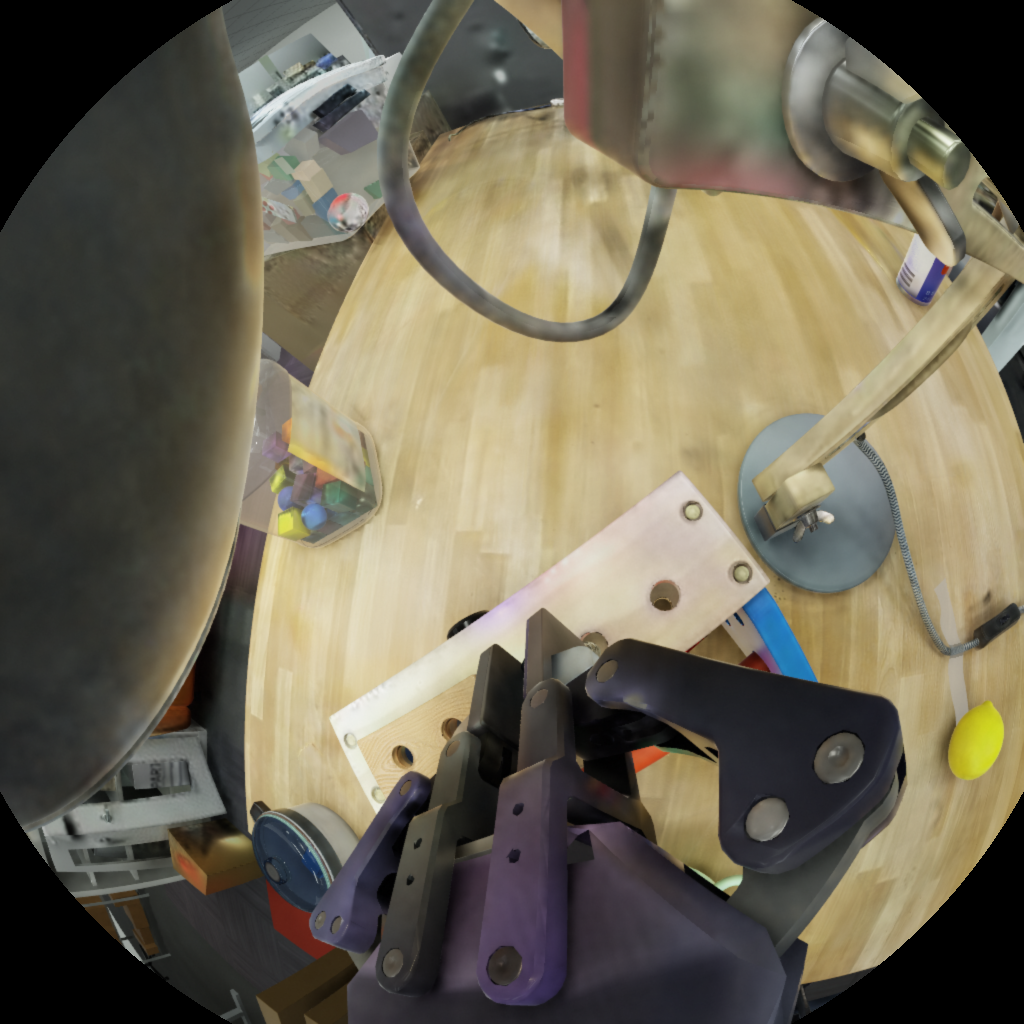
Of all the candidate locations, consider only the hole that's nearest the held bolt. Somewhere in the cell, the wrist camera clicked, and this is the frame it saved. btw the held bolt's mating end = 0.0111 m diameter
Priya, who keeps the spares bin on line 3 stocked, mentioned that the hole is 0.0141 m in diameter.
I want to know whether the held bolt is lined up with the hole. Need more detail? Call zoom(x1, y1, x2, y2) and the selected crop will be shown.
zoom(530, 590, 630, 690)
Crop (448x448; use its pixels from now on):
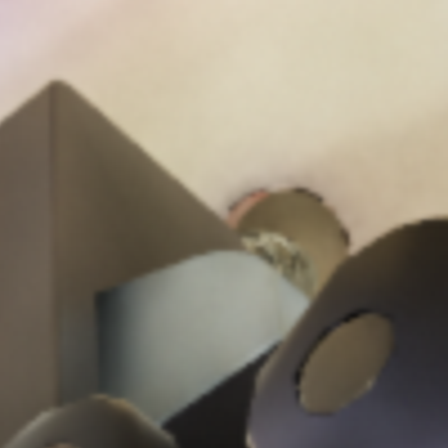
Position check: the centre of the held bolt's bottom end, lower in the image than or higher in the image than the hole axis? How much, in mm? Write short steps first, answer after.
Leading end at [279, 278], hole at [279, 256]
Gap along the axis ≈ 6.7 mm
Pushed straight in, it lands at [289, 274]
Its miss has a component of 18.5 px toward the bottom of the picture
Scale that way ≈ 9.59 px/mm
Offset = 18.5 / 9.59 = 1.9 mm
Answer: Lower, 1.9 mm
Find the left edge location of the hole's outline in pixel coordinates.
[211, 258]
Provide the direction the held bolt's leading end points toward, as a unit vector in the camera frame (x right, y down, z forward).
[0.48, 0.19, 0.86]
